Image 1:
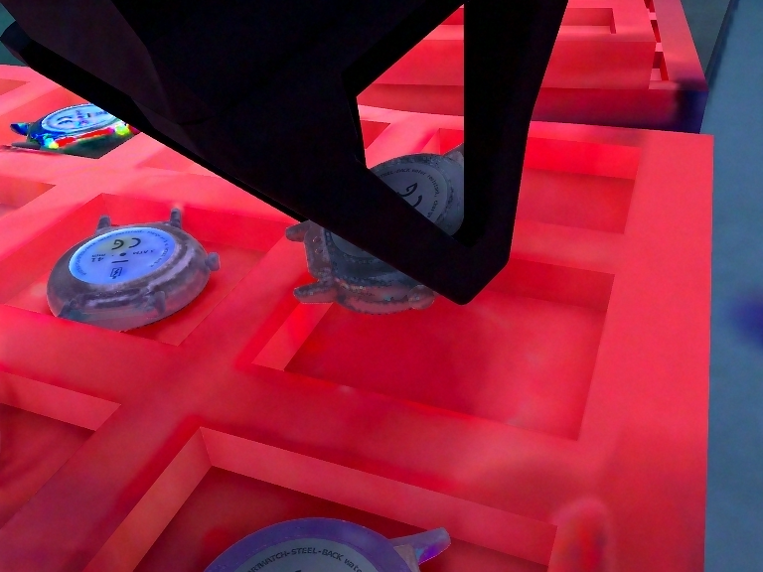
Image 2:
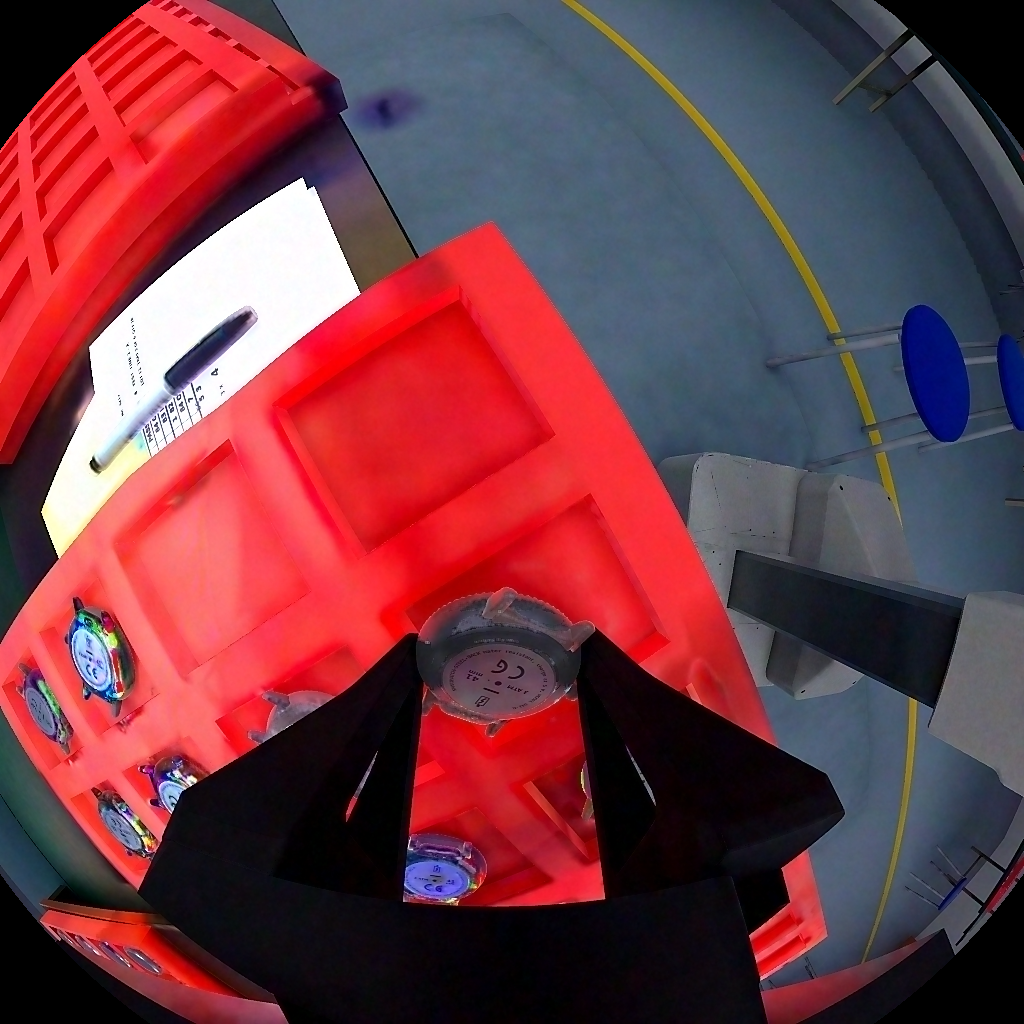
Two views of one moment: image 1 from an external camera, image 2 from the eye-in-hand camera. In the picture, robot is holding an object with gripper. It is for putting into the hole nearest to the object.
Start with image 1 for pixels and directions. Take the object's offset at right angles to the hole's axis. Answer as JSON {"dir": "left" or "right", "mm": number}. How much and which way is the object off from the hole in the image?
{"dir": "left", "mm": 8.0}
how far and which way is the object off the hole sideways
8.0 mm left
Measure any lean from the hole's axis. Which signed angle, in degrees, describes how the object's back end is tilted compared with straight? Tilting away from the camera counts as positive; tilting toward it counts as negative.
-13°
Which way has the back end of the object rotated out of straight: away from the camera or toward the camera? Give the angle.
Toward the camera, 13°
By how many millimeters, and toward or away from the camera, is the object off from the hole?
10.0 mm away from the camera.
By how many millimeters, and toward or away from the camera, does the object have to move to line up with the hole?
10.0 mm toward the camera.
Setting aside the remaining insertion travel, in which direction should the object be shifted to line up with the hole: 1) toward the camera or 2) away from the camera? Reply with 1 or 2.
1
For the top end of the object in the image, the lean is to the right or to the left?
left
